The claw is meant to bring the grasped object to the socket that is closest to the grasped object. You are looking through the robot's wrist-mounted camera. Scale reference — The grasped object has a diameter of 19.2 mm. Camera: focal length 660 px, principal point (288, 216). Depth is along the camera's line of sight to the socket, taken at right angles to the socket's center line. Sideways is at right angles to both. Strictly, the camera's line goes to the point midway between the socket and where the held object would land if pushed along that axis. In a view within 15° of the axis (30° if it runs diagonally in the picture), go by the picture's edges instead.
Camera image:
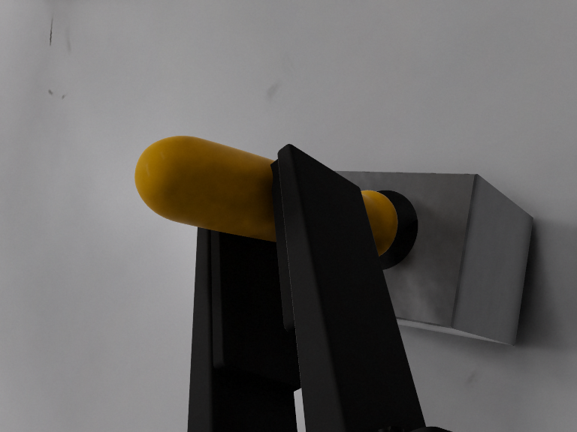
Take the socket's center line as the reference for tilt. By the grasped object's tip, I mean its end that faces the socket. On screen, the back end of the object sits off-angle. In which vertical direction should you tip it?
Up

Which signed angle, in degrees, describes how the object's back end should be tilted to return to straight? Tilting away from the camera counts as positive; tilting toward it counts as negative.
-2°
